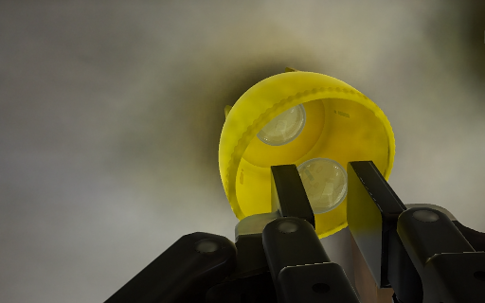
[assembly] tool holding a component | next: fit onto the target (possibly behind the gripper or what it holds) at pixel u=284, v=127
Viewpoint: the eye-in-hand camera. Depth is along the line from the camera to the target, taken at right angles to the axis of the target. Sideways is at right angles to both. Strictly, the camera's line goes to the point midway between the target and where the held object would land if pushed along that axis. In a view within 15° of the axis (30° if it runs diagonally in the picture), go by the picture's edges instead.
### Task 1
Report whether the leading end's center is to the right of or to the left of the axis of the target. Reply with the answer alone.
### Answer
Left
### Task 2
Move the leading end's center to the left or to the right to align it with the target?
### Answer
Right
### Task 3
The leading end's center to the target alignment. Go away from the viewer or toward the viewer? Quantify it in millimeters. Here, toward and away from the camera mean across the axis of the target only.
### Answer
Toward, 2 mm
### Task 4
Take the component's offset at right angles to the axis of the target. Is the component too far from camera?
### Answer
Yes
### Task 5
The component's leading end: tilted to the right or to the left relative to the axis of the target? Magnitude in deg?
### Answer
Right, 12 degrees
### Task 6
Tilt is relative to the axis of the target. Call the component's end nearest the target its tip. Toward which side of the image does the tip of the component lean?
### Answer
Right
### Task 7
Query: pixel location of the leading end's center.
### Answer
(316, 181)
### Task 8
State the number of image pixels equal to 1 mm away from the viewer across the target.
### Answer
2.3
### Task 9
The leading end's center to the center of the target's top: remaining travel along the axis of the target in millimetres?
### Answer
31 mm
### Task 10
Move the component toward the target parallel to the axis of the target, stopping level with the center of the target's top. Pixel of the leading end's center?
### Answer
(281, 133)
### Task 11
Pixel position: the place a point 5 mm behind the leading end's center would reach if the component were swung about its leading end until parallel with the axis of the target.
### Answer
(323, 190)
